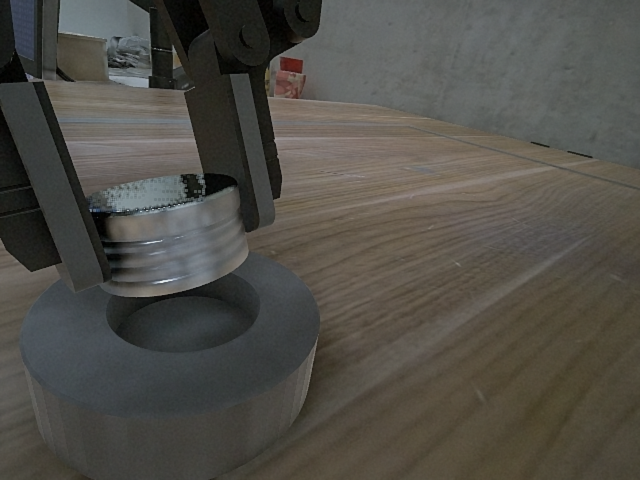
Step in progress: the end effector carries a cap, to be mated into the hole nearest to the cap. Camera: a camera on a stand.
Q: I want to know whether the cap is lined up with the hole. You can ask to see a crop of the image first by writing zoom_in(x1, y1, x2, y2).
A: zoom_in(10, 110, 330, 430)
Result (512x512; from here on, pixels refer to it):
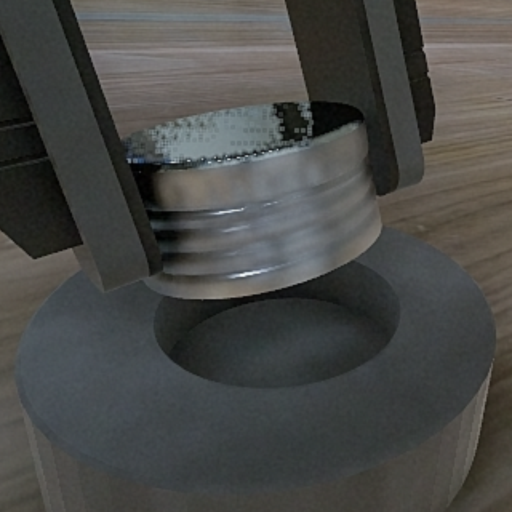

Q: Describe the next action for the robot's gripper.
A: Tilt the cap's upper end 12° to the right and 8° nearer to the camera, pivoting on its bottom. Shift the cap 2.5 mm to the right and 2.6 mm nearer to the camera. Then guide it straight in.
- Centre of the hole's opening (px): (284, 307)
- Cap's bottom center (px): (268, 241)
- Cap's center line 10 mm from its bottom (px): (253, 181)
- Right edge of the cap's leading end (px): (380, 219)
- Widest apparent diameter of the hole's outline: 248 px
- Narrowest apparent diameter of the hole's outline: 138 px
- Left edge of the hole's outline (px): (154, 314)
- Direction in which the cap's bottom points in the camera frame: [0.08, 0.93, 0.36]
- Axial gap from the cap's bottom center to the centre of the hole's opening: 10.7 mm
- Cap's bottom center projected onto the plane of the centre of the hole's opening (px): (268, 298)
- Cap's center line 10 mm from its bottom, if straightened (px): (267, 183)
